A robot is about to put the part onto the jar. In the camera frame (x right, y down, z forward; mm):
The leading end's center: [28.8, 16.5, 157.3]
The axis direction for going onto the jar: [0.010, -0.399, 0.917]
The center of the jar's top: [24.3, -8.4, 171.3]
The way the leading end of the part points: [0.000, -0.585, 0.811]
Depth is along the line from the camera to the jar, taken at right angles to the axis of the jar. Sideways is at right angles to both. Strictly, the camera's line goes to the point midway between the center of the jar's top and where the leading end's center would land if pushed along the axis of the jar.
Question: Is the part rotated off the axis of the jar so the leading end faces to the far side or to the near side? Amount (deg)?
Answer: near side, 12°
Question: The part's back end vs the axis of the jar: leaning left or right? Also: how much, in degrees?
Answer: left, 4°
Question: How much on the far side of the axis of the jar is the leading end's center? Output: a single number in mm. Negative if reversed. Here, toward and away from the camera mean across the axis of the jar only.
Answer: +18
